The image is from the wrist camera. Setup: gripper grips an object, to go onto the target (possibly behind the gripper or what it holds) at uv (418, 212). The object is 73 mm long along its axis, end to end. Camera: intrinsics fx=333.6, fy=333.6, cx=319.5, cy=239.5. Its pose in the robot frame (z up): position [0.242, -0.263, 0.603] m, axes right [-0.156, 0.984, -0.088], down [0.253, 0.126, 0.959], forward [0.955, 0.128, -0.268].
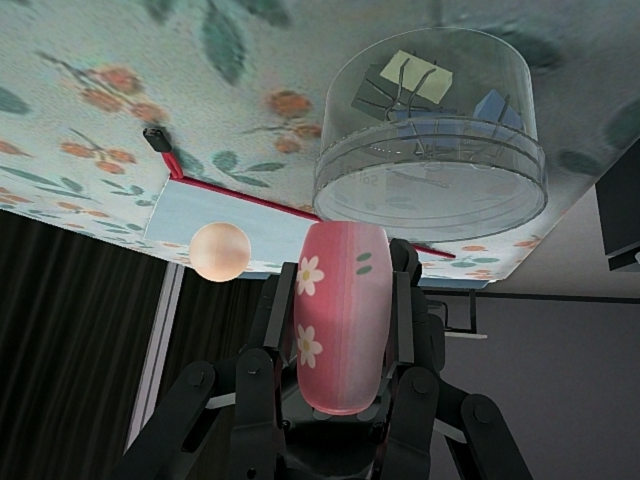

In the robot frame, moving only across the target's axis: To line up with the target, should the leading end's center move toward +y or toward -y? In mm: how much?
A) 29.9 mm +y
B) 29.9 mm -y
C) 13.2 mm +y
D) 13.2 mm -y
A

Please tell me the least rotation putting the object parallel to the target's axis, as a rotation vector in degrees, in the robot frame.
[2, -5, 0]

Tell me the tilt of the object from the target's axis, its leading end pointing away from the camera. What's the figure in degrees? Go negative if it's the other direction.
-4.8

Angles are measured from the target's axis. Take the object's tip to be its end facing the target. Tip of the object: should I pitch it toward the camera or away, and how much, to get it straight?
Away, 4.8°

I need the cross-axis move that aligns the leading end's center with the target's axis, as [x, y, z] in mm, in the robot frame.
[-6.6, 29.9, 0.0]

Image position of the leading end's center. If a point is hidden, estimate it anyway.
(346, 230)

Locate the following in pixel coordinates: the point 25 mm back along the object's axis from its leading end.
(343, 288)

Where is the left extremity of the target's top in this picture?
(312, 210)

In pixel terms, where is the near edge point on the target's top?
(436, 156)

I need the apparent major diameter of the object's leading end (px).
78 px

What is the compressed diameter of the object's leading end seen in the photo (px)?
17 px

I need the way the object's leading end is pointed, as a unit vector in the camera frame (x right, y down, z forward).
[0.07, -0.98, 0.19]

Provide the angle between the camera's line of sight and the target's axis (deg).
69.1°

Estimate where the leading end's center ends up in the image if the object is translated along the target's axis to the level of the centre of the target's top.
(348, 208)

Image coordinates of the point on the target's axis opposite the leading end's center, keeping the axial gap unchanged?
(418, 235)
